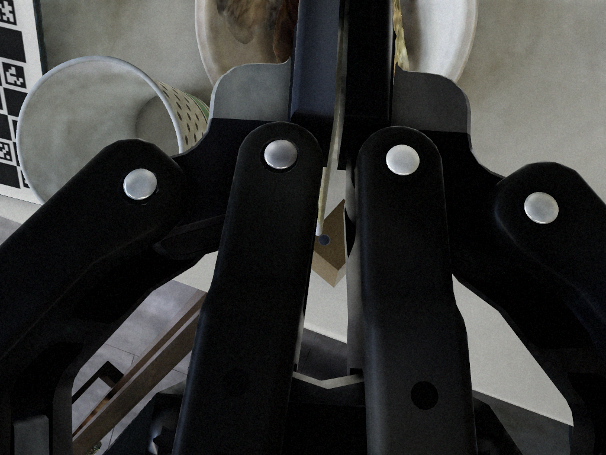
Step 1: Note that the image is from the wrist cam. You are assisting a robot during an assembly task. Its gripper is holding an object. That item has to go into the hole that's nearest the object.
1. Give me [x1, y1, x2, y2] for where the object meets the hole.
[270, 200, 370, 300]
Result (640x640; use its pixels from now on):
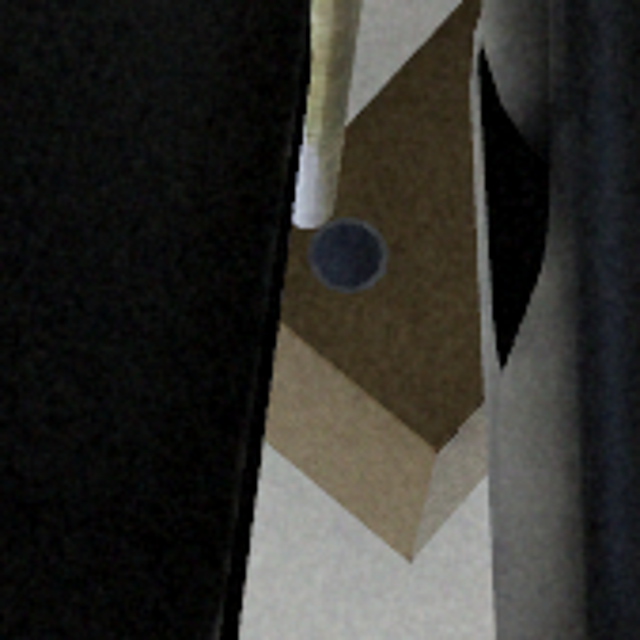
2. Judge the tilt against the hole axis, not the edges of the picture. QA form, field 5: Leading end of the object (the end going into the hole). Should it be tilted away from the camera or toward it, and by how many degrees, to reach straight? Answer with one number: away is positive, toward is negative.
-6°
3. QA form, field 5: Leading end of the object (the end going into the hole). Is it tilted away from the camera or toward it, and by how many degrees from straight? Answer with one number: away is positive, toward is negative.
6°
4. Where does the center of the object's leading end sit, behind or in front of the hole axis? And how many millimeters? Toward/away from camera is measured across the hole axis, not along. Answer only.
In front, 3.5 mm
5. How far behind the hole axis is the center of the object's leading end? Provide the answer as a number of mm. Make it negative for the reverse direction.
-3.5
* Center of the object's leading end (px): (309,204)
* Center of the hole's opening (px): (347,255)
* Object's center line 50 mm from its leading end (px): (328,20)
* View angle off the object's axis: 15°
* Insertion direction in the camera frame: [-0.01, 0.37, 0.93]
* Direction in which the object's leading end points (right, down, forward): [0.00, 0.27, 0.96]
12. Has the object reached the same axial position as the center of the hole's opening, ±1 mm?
No
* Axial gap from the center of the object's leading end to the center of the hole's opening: 20.7 mm
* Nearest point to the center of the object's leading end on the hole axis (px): (358,171)
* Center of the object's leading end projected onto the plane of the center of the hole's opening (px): (301,286)
